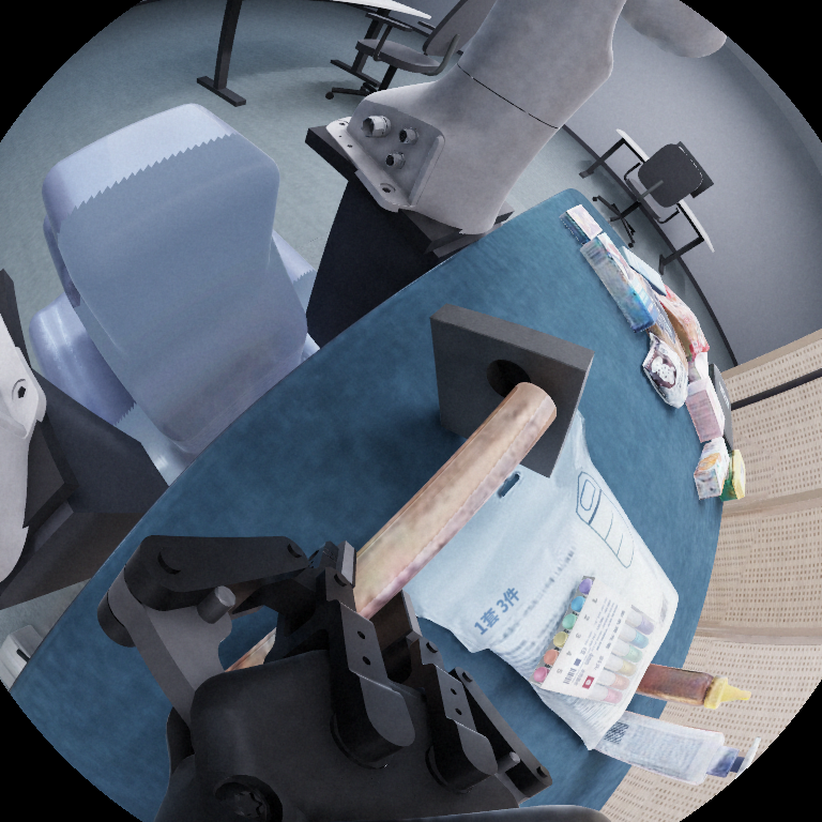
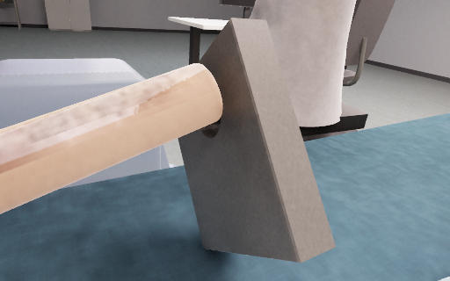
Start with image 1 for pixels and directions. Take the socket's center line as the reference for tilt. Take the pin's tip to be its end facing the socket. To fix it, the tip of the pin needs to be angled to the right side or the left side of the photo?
It needs to be angled to the left side.
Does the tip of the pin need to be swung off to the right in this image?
No.
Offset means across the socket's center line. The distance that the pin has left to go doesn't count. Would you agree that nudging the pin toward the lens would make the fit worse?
Yes
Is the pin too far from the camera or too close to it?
Too close to the camera, by 7.9 mm.
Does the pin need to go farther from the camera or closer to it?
Farther from the camera, by 7.9 mm.
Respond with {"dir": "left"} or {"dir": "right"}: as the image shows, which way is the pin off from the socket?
{"dir": "right"}
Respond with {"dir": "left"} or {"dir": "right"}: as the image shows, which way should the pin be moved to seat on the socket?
{"dir": "left"}
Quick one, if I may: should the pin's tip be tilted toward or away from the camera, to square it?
Away
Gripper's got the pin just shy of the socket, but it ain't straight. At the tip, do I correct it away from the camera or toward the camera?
Away
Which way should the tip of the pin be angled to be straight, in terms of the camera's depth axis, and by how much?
Away from the camera, 15°
